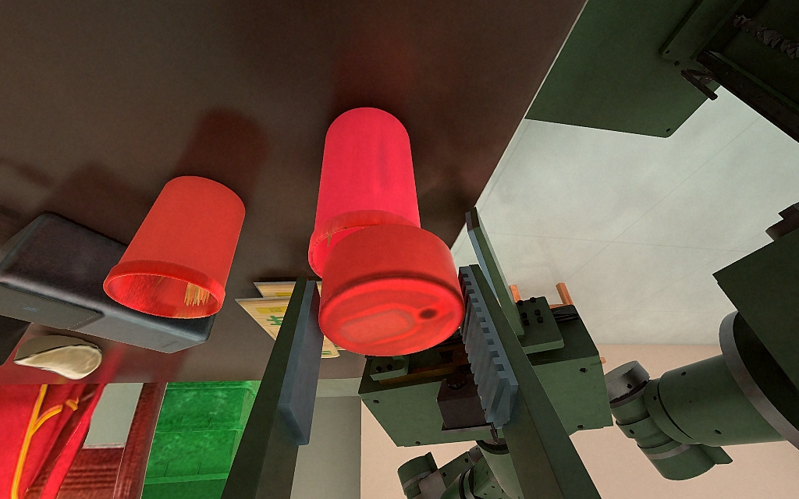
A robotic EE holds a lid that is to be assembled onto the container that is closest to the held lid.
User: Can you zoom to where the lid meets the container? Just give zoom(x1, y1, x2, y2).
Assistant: zoom(200, 140, 460, 400)
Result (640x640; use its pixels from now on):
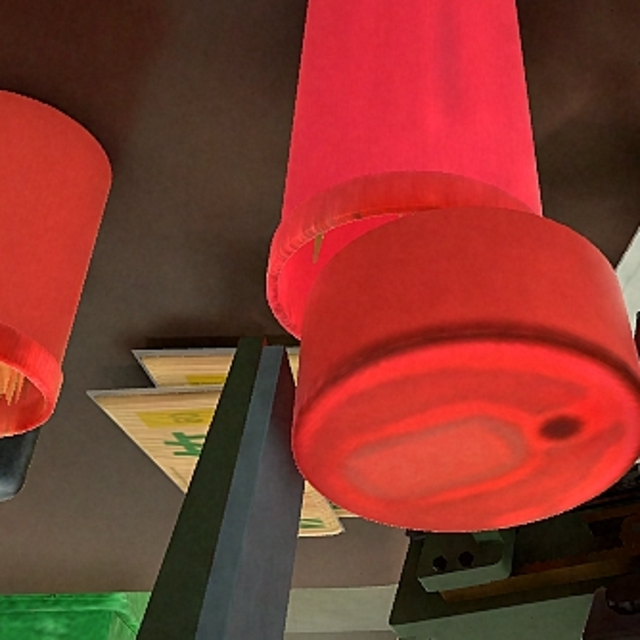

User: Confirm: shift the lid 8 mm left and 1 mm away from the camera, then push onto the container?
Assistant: No. Tilt the lid's rear end 9° away from the camera, pivoting on its leading end. Then make that move, and guide it straight on.
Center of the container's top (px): (414, 300)
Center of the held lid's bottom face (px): (465, 328)
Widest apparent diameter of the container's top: 293 px
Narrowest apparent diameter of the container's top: 163 px
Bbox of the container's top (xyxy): [264, 207, 558, 370]
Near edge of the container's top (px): (407, 205)
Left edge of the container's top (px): (267, 305)
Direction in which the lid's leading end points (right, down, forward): [-0.08, -0.70, 0.70]
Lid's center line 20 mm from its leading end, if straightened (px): (471, 445)
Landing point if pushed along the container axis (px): (464, 297)
